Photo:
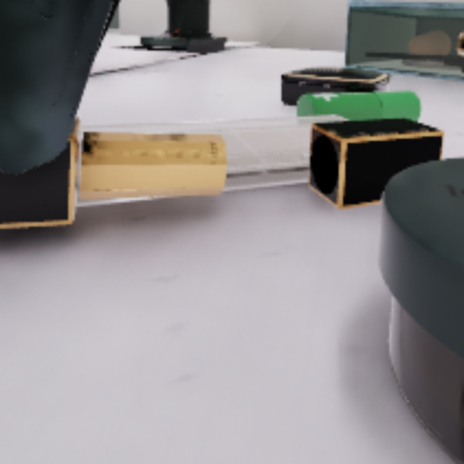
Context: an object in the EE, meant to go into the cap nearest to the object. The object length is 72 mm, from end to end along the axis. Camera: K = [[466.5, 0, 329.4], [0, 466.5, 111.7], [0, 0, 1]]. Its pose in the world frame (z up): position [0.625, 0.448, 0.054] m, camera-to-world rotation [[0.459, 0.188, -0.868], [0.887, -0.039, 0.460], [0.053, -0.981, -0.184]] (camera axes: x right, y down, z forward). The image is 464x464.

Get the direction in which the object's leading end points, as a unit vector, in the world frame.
[0.04, 1.00, -0.07]
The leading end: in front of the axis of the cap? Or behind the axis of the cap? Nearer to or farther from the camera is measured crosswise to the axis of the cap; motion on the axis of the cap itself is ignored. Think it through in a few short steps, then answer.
Leading end at [219, 164], cap at [324, 164]
Gap along the axis ≈ 31.1 mm
Pushed straight in, it lands at [315, 155]
Its miss has a component of 7.4 px away from the viewer
Scale that way ≈ 1.4 px/mm
Offset = 7.4 / 1.4 = 5.3 mm
Answer: behind
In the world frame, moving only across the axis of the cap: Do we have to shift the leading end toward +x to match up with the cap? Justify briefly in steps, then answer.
Move toward the bottom of the picture ≈ 3.1 mm, along [0.32, 0.00, -0.95]
Move away from the viewer ≈ -5.3 mm, along [-0.95, -0.01, -0.32]
x: 3.1 × 0.32 + -5.3 × -0.95 = 6.0 mm
Answer: yes
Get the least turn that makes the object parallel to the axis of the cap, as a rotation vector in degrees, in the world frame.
[4, 0, 3]
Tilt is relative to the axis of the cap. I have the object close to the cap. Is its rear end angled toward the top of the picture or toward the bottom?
Top
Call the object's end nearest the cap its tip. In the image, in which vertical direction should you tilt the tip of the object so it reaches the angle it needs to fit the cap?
Up
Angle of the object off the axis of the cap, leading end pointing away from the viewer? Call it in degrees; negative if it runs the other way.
-1
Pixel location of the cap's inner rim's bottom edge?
[326, 195]
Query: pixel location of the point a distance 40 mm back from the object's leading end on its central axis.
[61, 165]
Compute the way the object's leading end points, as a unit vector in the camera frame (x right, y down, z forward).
[0.90, 0.04, 0.44]
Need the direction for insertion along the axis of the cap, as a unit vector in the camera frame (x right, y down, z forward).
[0.88, -0.04, 0.47]
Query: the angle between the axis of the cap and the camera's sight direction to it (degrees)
63 degrees
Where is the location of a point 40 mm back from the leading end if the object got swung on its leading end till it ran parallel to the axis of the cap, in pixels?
[61, 179]
